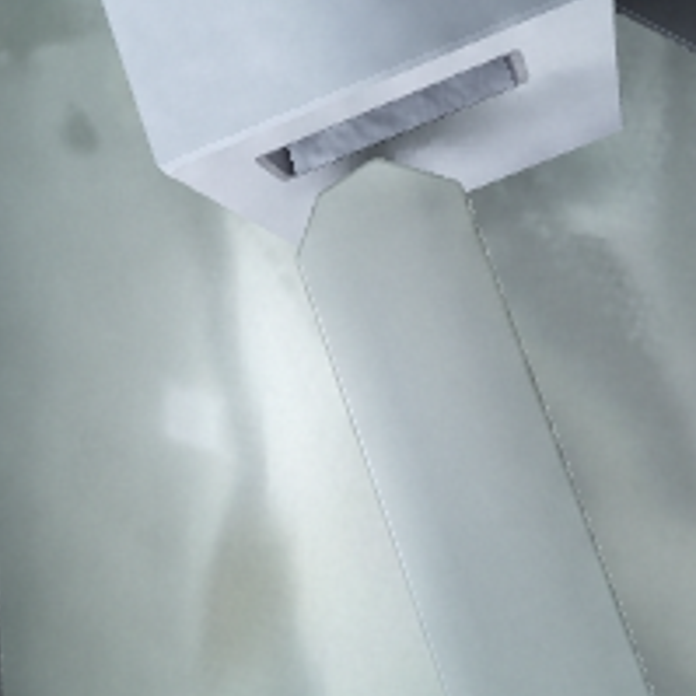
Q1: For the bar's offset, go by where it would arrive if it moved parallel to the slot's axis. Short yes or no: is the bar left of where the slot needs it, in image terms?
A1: Yes
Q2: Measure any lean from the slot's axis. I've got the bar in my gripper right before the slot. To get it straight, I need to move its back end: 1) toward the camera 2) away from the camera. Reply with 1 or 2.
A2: 2
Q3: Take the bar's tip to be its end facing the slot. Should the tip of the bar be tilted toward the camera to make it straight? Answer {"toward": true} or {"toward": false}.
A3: {"toward": true}
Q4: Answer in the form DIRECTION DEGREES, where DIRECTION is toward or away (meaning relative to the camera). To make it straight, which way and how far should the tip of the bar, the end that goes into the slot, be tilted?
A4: toward 2
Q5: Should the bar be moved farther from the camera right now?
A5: No
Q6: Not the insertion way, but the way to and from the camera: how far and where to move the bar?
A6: 3.6 mm closer to the camera
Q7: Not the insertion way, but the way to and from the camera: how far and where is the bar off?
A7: 3.6 mm too far from the camera
